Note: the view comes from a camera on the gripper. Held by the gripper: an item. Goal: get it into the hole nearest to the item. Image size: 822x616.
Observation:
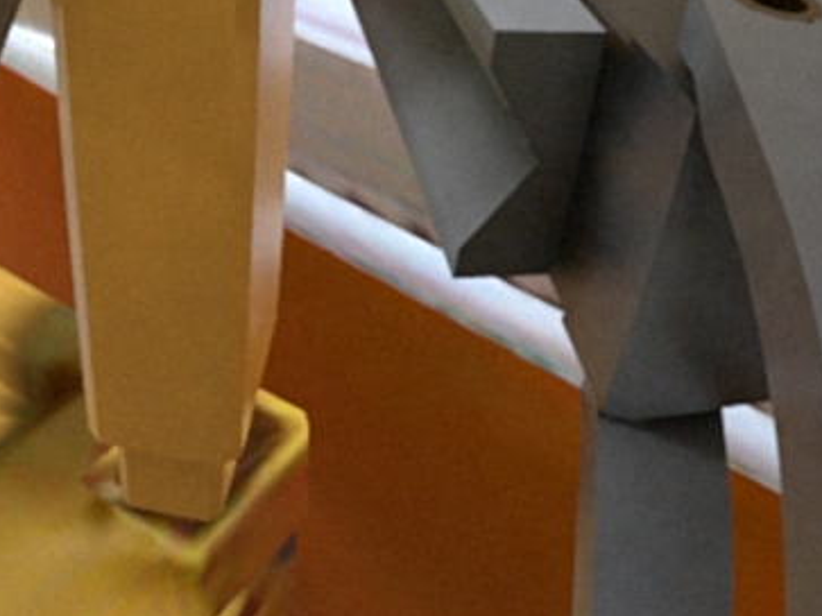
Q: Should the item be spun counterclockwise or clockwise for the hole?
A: Clockwise

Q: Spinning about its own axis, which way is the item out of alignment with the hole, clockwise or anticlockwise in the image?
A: It's out anticlockwise.

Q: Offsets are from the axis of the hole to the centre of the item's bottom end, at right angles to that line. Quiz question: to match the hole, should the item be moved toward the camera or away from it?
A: Away from it

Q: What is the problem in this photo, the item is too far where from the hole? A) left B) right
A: A

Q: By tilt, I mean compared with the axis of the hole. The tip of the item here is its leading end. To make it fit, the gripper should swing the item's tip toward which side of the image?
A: Right

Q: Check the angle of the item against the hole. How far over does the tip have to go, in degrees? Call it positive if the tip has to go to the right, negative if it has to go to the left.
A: +5°
